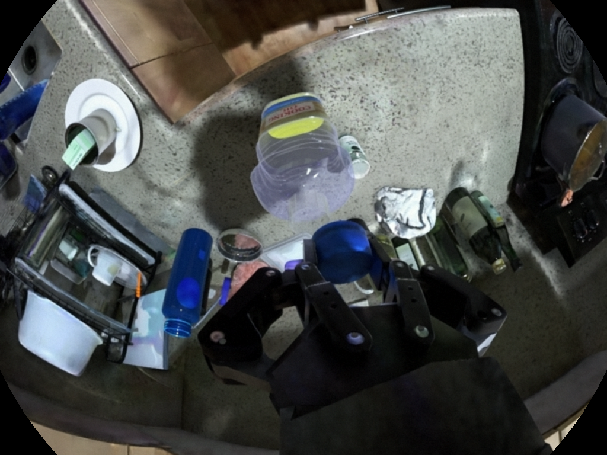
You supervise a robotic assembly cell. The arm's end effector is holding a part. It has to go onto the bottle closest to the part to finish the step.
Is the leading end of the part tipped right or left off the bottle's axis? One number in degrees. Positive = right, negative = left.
1
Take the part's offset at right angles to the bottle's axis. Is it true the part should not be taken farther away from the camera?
No
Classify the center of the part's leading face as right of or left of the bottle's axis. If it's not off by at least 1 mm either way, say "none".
Right
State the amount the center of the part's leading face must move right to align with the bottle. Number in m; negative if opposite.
-0.0201
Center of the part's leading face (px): (338, 239)
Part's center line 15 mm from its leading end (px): (341, 255)
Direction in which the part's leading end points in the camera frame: [-0.05, -0.73, 0.68]
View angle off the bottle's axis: 47°
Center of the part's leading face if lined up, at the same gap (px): (313, 249)
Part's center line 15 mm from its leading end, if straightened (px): (341, 255)
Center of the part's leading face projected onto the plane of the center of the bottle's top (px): (332, 213)
